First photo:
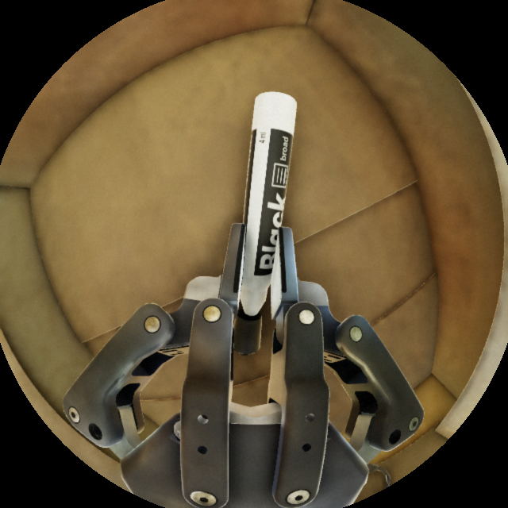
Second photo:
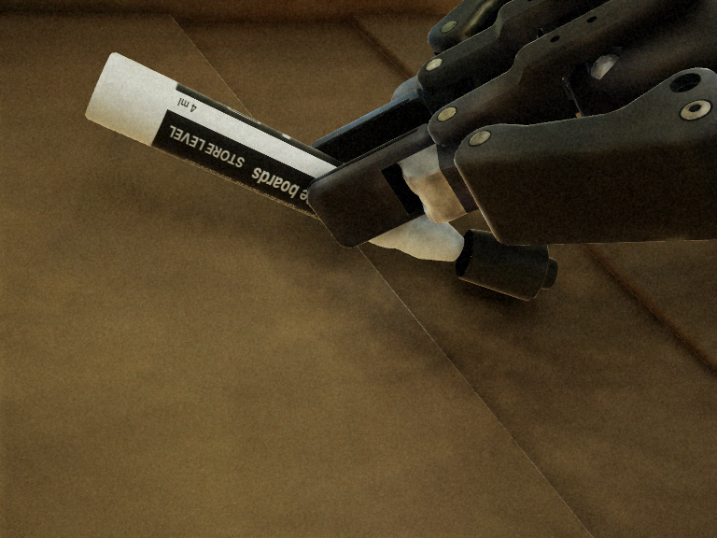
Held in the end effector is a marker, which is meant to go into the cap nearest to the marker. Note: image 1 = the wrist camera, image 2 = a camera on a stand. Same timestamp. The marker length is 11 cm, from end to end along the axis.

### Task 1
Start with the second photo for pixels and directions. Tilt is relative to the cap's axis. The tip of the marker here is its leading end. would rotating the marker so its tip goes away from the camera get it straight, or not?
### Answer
no

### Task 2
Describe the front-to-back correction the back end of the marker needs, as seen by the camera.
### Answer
Leaning away from the camera

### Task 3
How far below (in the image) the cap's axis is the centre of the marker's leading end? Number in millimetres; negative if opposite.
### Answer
-1

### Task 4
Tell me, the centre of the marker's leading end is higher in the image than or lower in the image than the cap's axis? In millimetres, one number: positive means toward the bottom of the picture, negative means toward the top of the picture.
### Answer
-1
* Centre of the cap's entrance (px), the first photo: (249, 314)
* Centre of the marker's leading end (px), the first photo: (251, 311)
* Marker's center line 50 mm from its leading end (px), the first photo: (261, 225)
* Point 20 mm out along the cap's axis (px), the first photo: (253, 282)
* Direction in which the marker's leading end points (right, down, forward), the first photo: [-0.10, 0.92, 0.38]
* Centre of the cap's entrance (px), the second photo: (465, 253)
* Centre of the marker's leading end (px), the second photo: (456, 249)
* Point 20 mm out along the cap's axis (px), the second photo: (401, 238)
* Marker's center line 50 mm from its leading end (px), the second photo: (307, 180)
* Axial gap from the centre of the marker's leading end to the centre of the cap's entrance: 3 mm
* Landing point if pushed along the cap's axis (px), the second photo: (465, 251)
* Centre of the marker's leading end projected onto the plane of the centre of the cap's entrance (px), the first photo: (250, 315)

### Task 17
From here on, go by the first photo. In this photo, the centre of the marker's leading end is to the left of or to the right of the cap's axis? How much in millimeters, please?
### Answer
Right, 1 mm
